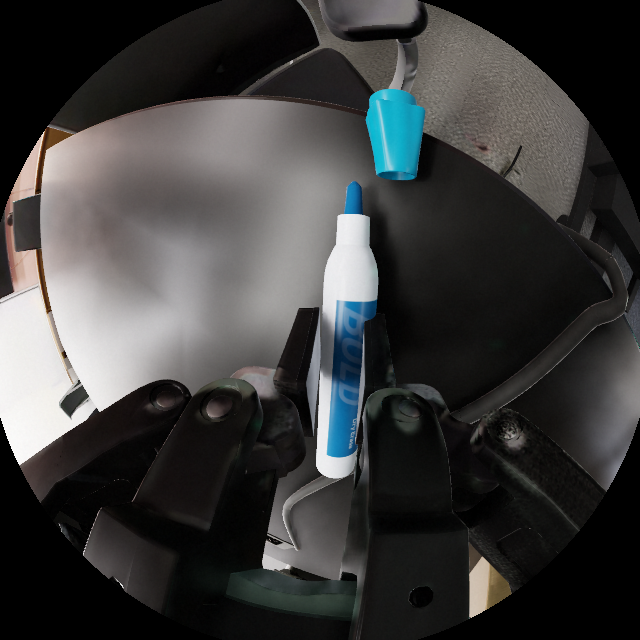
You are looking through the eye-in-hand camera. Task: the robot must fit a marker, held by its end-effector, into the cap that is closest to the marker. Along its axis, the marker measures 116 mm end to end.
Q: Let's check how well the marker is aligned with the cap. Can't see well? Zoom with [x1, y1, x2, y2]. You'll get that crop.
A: [250, 100, 450, 300]
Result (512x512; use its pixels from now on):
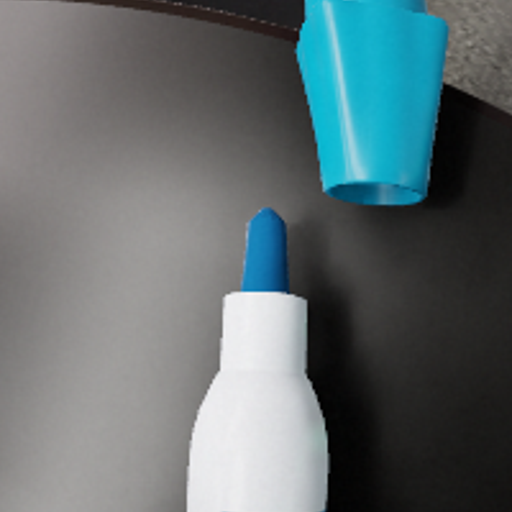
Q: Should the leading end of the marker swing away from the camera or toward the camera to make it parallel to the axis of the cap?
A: toward
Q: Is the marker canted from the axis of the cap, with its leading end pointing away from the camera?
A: yes
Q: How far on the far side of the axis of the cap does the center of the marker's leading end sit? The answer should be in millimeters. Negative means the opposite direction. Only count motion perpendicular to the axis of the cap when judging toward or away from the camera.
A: 2.9
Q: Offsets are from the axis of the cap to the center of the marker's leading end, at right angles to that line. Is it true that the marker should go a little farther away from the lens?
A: No
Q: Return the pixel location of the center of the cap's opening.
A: (375, 194)
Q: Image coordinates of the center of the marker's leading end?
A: (267, 209)
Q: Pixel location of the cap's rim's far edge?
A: (371, 204)
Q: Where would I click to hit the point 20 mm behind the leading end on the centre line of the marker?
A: (263, 363)
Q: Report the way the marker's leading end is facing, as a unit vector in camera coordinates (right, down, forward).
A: [0.03, -0.96, -0.26]
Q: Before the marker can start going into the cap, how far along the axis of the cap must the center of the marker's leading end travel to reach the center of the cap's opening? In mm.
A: 2.0 mm
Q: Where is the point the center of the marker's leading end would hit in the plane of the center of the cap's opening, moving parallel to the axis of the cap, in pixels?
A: (267, 195)
